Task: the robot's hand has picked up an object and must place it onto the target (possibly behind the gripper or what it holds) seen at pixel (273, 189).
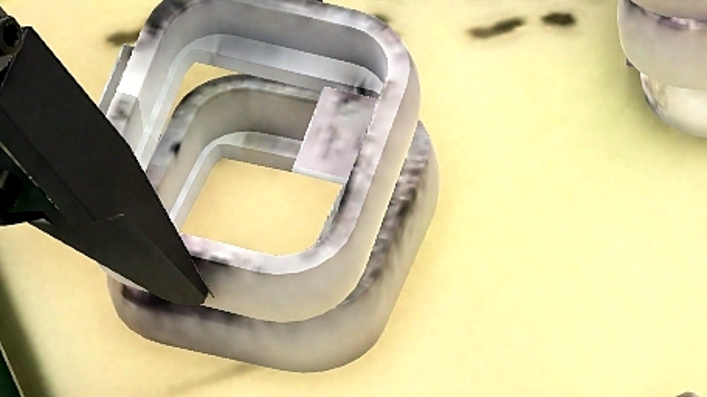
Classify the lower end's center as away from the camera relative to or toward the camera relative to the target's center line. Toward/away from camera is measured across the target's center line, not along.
Toward

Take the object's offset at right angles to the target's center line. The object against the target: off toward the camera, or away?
toward the camera

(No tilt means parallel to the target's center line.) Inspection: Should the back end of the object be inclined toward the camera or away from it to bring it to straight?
The back end should be inclined 13° away from the camera.

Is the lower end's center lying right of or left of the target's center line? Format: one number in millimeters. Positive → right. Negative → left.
-2.9

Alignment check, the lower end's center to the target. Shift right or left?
Right

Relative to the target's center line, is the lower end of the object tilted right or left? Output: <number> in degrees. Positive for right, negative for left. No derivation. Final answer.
2
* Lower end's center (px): (252, 167)
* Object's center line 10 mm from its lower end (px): (248, 129)
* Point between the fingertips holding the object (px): (256, 156)
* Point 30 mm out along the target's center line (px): (265, 41)
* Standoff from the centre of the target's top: 8.8 mm
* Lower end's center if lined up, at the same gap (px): (271, 147)
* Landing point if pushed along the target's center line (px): (255, 209)
